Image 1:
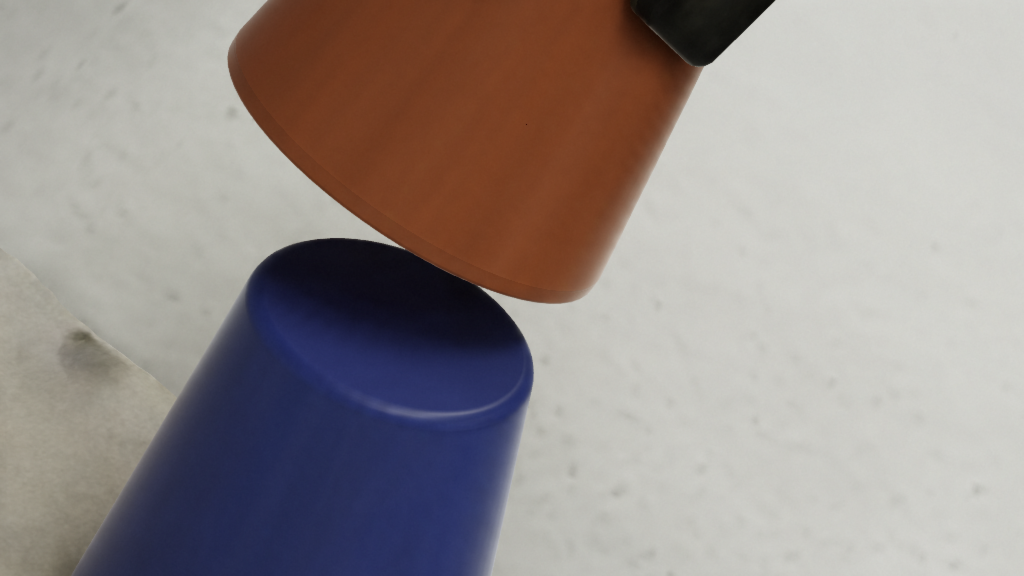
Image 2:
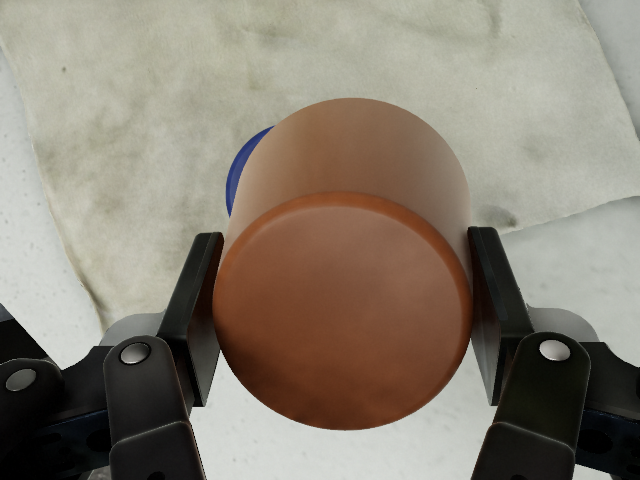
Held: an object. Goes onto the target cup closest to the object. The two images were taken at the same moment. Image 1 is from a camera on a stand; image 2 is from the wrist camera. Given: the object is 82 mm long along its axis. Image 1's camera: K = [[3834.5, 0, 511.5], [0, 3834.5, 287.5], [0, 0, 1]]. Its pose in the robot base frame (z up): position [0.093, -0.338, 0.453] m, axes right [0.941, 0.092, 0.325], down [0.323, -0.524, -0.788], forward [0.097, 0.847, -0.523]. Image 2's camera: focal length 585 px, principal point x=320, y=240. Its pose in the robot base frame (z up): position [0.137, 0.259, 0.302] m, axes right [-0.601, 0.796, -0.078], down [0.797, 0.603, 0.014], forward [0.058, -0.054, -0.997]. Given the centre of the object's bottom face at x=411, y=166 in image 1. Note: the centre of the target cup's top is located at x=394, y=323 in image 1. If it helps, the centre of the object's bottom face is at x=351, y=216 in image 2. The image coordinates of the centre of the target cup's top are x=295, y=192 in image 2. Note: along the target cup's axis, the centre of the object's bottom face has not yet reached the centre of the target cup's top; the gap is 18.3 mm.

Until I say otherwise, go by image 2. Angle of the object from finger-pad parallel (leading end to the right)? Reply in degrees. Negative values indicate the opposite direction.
+1
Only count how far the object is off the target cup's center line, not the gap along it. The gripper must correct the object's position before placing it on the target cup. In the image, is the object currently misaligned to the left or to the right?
To the right
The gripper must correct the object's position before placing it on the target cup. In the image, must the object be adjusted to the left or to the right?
To the left
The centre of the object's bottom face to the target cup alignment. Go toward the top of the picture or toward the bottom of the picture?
Up
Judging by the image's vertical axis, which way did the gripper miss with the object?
Down
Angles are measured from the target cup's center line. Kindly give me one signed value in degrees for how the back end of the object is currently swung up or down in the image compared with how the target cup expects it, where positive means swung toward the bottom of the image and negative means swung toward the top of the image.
+17°
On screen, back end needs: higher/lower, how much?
Higher, 17°
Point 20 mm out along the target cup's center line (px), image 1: x=429, y=233
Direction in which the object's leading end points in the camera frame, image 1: [-0.55, 0.77, 0.33]
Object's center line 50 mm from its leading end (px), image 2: x=345, y=268
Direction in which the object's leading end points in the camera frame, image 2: [0.08, -0.30, 0.95]
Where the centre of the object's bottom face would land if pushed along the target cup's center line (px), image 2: x=352, y=217
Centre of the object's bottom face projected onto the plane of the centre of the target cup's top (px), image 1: x=380, y=247
